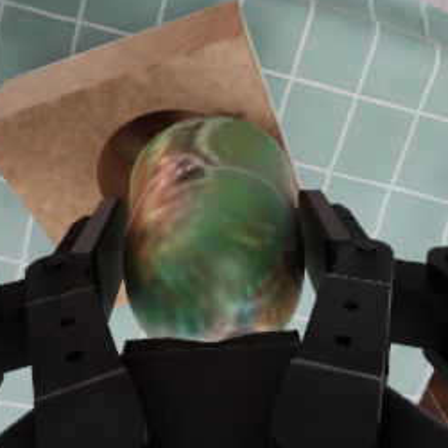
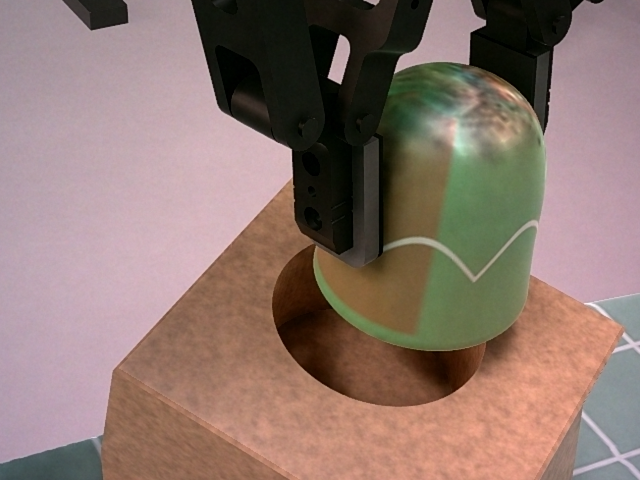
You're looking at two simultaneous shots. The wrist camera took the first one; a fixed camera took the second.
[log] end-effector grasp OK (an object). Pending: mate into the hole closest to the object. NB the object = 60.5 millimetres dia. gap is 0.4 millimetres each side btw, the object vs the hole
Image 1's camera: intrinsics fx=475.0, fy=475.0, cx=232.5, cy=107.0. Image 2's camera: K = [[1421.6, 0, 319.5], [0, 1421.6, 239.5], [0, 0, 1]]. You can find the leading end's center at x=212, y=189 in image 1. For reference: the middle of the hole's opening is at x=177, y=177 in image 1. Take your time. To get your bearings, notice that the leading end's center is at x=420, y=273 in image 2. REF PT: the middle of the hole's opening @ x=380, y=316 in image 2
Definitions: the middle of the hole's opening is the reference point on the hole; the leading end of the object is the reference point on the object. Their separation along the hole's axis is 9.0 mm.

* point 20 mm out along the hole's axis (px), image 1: x=174, y=213
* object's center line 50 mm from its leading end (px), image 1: x=214, y=286
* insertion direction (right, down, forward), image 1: [-0.06, -0.49, 0.87]
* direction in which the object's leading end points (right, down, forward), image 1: [-0.05, -0.37, 0.93]
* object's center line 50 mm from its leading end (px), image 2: x=449, y=133
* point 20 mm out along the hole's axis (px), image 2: x=396, y=269
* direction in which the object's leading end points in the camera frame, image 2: [-0.10, 0.74, 0.67]
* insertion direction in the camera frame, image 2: [-0.19, 0.66, 0.72]
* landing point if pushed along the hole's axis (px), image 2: x=412, y=294
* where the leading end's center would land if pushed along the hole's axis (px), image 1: x=211, y=174

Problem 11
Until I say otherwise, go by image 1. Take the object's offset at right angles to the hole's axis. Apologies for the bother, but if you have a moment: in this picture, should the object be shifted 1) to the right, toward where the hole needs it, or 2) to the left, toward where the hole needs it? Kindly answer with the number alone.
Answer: 2

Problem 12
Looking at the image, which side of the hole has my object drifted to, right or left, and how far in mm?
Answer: Right, 13.6 mm

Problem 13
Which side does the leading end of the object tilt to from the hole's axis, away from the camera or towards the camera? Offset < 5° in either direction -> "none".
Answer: away

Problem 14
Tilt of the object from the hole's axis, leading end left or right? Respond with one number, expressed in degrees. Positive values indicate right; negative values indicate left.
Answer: 0.8

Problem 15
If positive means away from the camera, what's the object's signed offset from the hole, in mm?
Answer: -1.6 mm
